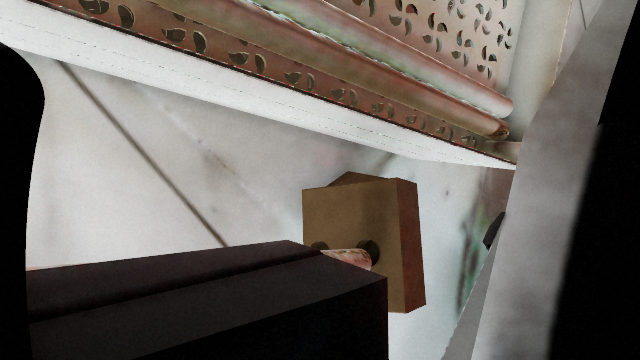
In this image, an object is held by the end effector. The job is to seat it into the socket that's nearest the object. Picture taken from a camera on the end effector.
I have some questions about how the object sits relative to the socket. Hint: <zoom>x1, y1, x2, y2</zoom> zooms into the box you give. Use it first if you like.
<zoom>310, 220, 410, 320</zoom>
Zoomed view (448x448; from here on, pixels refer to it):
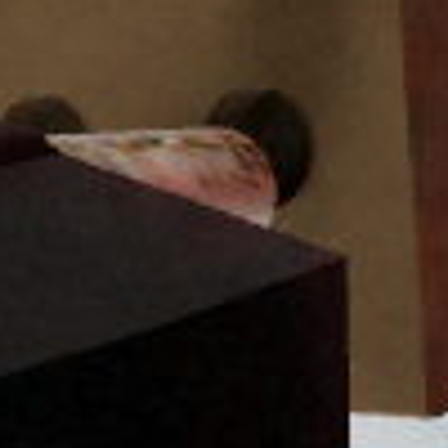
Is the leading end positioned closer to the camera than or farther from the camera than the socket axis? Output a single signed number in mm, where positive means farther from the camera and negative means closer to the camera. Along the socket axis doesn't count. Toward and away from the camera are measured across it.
-1.7
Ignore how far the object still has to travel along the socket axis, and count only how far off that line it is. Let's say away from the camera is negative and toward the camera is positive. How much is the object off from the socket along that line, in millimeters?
+1.7 mm
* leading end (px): (221, 189)
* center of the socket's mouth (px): (255, 147)
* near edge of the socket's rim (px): (311, 141)
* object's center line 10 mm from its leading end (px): (183, 194)
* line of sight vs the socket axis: 27.0°
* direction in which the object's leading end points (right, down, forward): [0.54, 0.12, 0.83]
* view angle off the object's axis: 27.2°
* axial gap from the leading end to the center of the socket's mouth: 13.9 mm
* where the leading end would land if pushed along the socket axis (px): (271, 183)
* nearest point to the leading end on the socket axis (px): (204, 152)
